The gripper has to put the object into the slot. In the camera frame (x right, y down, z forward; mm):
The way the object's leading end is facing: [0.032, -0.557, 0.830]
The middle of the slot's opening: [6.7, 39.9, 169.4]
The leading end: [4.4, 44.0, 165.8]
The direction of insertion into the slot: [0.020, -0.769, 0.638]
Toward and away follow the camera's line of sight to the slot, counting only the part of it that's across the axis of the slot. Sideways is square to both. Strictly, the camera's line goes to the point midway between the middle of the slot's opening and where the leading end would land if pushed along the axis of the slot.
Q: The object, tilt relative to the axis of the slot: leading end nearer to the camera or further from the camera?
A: further
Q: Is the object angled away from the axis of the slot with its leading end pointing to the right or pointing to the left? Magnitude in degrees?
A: 0.3° right
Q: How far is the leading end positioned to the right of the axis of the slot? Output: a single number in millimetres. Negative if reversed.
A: -2.2
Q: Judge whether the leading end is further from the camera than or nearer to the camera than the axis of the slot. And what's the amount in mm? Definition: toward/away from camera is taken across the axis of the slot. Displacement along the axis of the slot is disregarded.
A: 0.3 mm nearer
